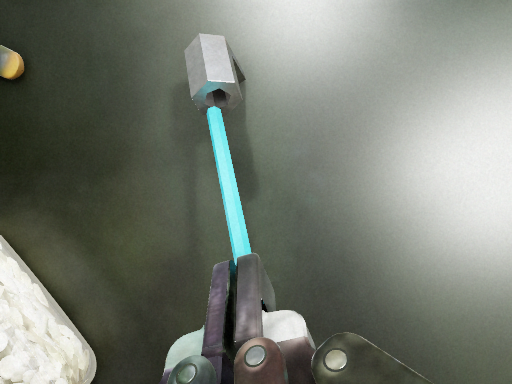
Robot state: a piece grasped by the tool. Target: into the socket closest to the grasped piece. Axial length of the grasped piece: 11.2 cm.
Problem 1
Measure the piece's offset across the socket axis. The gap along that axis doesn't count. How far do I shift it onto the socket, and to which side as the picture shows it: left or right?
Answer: 3.0 mm to the right

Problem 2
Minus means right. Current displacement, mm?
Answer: 3.0 mm

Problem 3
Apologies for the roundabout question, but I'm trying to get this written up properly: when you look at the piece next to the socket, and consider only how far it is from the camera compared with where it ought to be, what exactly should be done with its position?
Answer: Move it closer to the camera

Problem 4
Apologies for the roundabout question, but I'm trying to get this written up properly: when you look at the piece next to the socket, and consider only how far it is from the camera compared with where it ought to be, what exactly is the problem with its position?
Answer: It's too far from the camera

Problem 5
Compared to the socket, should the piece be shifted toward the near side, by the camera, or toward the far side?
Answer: Toward the near side, 4.4 mm.
